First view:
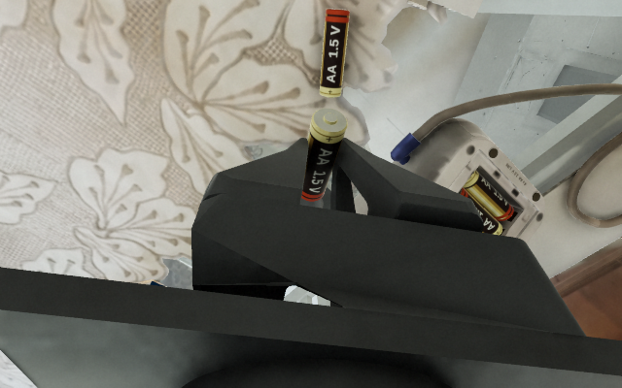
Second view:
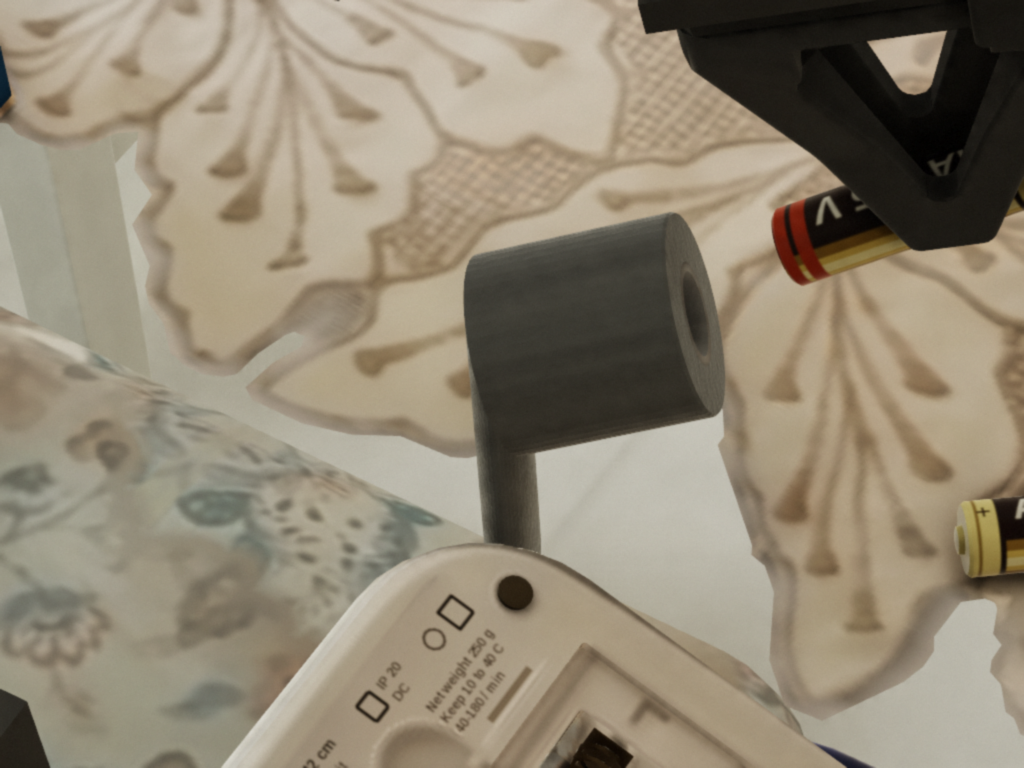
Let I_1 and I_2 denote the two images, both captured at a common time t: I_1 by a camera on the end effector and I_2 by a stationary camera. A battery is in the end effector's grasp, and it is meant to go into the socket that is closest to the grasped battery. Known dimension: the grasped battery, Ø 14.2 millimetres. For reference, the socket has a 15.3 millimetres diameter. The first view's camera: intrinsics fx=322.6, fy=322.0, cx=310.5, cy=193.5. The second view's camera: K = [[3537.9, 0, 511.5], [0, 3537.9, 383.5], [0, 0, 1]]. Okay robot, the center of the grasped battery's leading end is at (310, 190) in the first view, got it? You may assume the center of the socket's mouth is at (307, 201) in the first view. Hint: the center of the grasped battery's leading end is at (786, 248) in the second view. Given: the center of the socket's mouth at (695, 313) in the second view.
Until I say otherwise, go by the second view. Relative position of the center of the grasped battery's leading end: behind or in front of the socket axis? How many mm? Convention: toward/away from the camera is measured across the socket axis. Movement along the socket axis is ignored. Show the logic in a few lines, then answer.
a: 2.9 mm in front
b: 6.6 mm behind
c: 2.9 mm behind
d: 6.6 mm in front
The second view: leading end at (786, 248), socket at (695, 313)
The first view: leading end at (310, 190), socket at (307, 201)
Let g be the gap along the axis, d the offset away from the second view's camera, and s the offset downward in the second view
s ≈ -7.9 mm
In the second view it looks 17.6 mm out along the axis: 0.98 g + 0.21 d = 17.6
In the first view it looks 0.2 mm across the axis (right is positive): -0.78 d + 0.63 s = 0.2
Solving: g = 19.4 mm, d = -6.6 mm
Answer: d

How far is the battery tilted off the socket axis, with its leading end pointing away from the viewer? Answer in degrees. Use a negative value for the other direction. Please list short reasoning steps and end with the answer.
If it were straight, the battery would be seen about 79° from end-on
It's seen about 73° from end-on
Its tail end leans 79 - 73 = 6° toward the viewer, so its leading end points away from the viewer
Answer: 6

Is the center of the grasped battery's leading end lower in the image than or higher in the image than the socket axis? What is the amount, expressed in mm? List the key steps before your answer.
Leading end at (786, 248), socket at (695, 313)
Gap along the axis ≈ 19.4 mm
Pushed straight in, it lands at (678, 271)
Its miss has a component of 44.9 px toward the top of the picture
Scale that way ≈ 5.72 px/mm
Offset = 44.9 / 5.72 = 7.8 mm
Answer: 7.8 mm higher
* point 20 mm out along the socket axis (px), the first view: (313, 176)
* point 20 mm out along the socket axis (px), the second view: (805, 290)
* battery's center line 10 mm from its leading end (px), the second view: (839, 230)
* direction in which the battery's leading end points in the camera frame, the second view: [-0.88, 0.30, 0.37]
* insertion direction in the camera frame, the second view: [-0.94, 0.20, 0.26]
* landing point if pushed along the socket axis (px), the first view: (304, 214)

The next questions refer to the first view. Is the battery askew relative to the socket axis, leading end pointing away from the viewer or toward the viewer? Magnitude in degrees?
9 degrees away

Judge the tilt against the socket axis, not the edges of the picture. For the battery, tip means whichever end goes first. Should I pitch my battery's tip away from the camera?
No.
